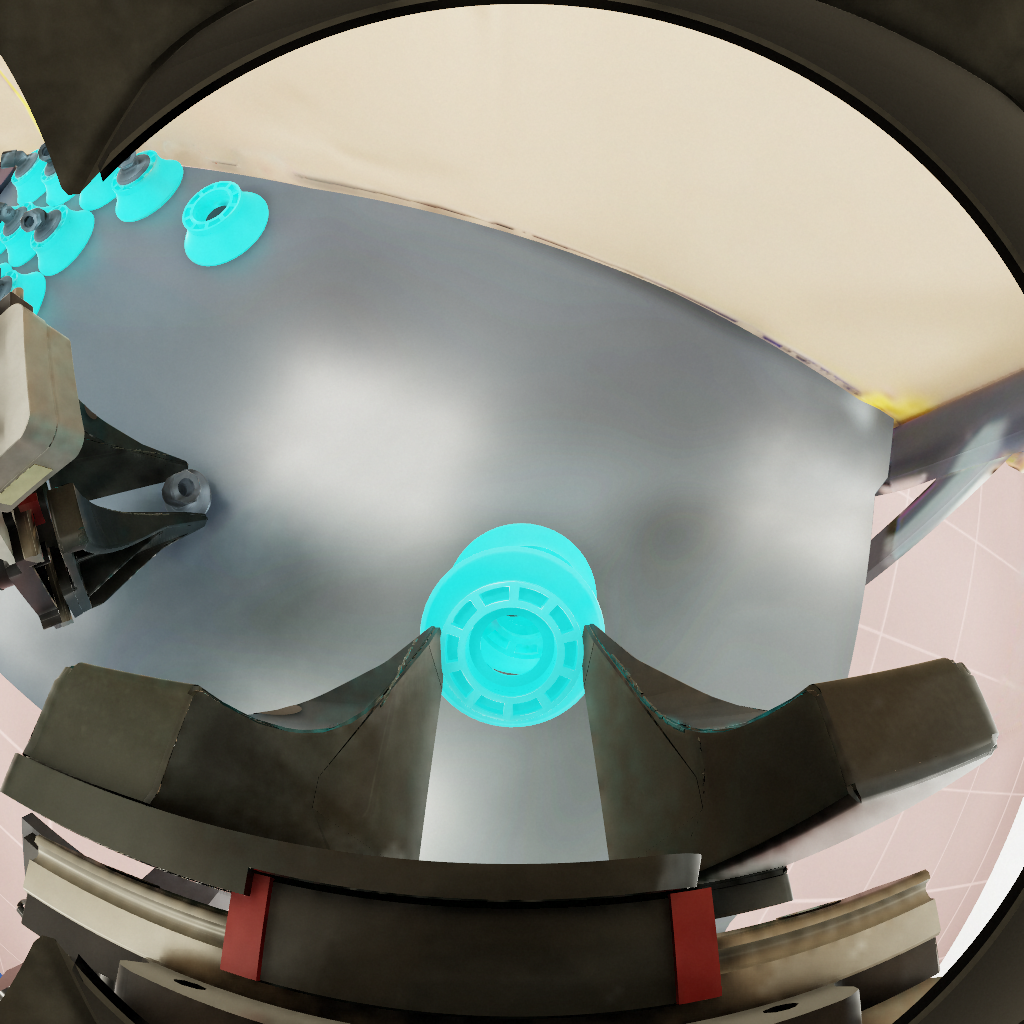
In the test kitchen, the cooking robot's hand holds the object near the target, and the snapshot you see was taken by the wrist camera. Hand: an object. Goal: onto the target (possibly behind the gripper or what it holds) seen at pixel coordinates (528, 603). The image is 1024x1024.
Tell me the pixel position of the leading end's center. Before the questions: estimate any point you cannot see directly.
(512, 638)
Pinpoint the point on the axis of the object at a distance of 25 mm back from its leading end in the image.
(511, 652)
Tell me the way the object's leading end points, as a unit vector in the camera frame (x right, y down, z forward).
[0.02, 0.09, 1.00]
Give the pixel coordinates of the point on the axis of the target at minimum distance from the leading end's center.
(533, 605)
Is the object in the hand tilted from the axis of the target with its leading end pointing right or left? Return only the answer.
Right
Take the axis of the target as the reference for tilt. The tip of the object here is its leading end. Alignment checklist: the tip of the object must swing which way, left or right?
left
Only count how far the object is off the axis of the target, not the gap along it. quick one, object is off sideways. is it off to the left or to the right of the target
to the left
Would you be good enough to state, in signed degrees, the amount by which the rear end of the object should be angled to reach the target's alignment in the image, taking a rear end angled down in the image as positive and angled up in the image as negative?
-2°
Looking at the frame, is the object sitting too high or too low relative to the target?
Too low
